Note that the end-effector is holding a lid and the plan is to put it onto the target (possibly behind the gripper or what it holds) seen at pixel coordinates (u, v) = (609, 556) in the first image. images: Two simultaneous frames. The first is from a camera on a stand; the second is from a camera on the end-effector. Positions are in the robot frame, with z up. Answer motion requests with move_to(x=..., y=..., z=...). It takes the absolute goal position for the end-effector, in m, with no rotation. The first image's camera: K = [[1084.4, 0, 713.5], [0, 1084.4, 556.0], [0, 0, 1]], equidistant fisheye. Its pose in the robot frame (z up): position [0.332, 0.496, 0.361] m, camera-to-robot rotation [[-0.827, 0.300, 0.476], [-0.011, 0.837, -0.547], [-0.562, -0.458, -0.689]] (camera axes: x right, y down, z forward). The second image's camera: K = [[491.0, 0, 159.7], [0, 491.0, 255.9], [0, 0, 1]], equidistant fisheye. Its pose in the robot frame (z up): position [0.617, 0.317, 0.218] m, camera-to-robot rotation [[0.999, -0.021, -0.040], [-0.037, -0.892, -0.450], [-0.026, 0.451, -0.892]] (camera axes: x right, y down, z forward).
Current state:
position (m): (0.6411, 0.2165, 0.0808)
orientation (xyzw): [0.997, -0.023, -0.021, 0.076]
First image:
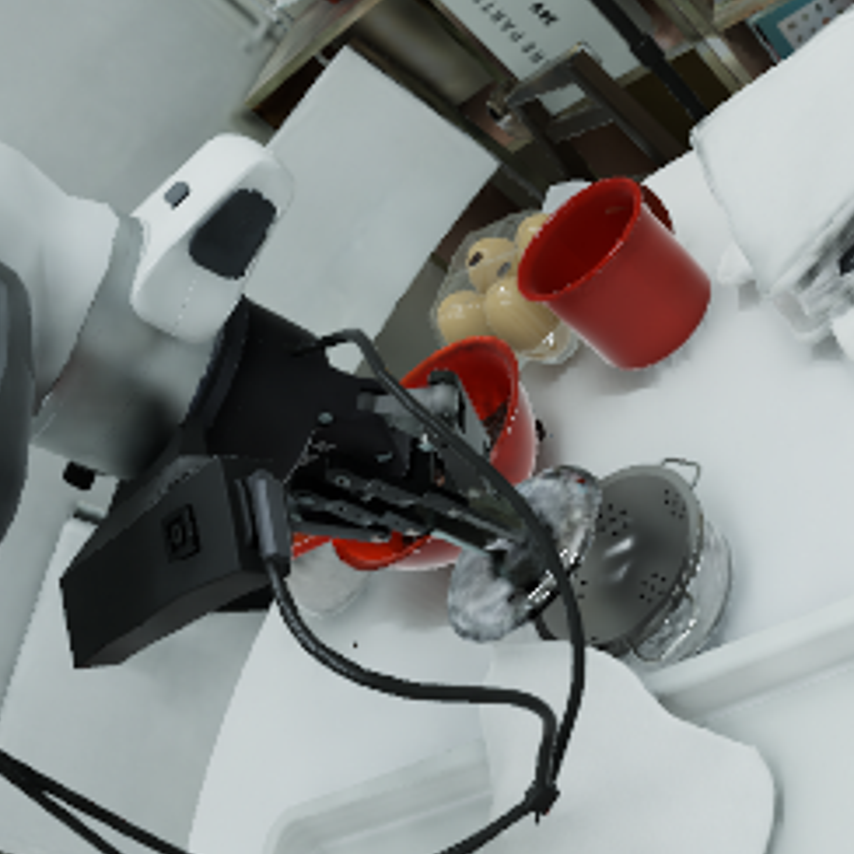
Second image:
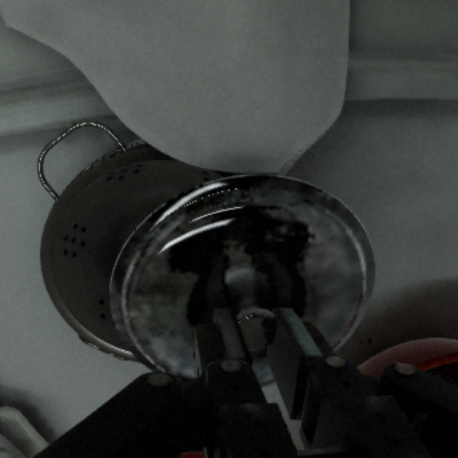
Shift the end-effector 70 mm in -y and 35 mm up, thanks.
move_to(x=0.6411, y=0.1465, z=0.1158)
